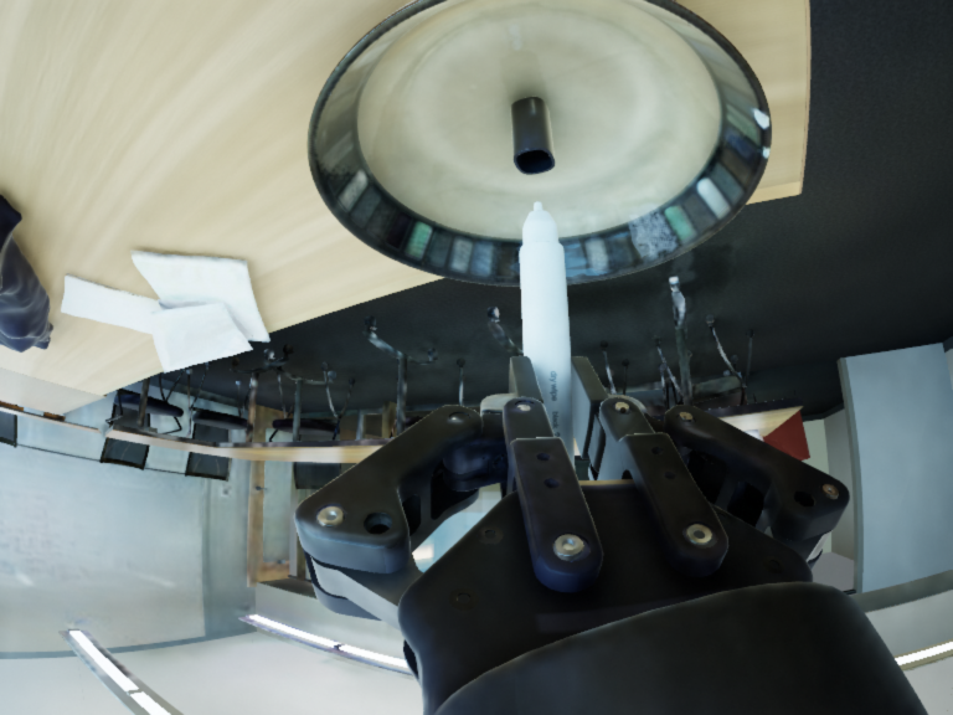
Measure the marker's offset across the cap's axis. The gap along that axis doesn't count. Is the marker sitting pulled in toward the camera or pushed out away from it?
Pushed out away from the camera, 7.0 mm.
